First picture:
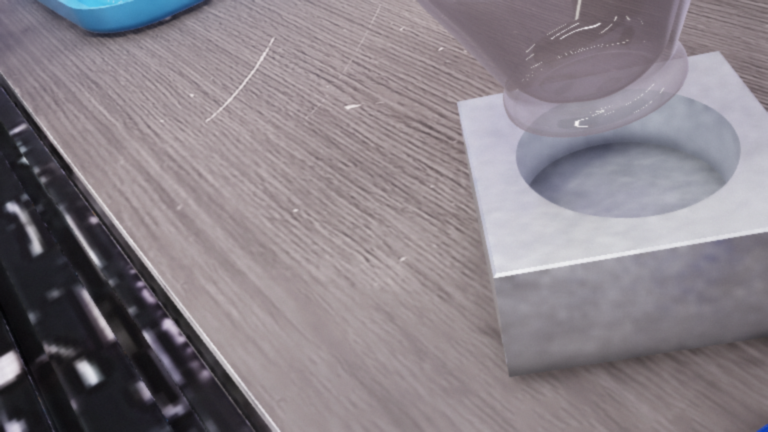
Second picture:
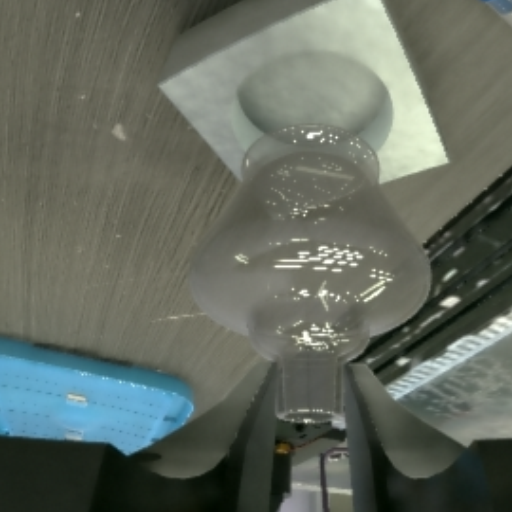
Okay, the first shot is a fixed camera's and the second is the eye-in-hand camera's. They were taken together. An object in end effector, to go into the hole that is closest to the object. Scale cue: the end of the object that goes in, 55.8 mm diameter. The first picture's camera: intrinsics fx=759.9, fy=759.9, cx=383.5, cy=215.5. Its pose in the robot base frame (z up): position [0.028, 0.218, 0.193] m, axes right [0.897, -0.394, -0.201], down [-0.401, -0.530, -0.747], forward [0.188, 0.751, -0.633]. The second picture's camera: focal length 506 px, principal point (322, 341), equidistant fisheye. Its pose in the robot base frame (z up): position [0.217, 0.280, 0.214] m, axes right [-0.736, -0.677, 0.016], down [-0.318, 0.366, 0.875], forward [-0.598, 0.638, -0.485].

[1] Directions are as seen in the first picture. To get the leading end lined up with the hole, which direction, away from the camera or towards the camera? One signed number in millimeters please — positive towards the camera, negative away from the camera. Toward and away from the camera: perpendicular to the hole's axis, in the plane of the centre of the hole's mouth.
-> 2
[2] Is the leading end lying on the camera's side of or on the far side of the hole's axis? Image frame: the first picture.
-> Far side
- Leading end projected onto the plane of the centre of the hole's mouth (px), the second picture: (310, 135)
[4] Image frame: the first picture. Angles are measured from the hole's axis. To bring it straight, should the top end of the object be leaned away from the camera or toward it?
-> Lean it 3 degrees toward the camera.
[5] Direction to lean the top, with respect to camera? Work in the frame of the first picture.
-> Toward the camera.
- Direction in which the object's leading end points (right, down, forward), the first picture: [0.35, 0.77, 0.54]
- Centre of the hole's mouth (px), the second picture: (312, 119)
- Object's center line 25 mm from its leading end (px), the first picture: (574, 6)
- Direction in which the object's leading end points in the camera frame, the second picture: [0.00, -0.95, 0.32]
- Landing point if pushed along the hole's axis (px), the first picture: (595, 143)
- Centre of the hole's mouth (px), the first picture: (623, 147)
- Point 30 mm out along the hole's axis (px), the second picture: (312, 170)
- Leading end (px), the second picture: (310, 167)
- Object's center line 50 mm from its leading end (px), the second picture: (309, 291)
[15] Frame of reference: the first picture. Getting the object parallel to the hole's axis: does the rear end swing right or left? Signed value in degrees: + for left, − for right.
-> -10
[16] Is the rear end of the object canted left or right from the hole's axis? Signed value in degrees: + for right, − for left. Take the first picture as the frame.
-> -10
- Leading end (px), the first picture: (593, 88)
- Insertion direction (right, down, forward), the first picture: [0.20, 0.75, 0.63]
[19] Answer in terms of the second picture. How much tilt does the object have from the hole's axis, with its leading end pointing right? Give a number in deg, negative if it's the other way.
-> 1
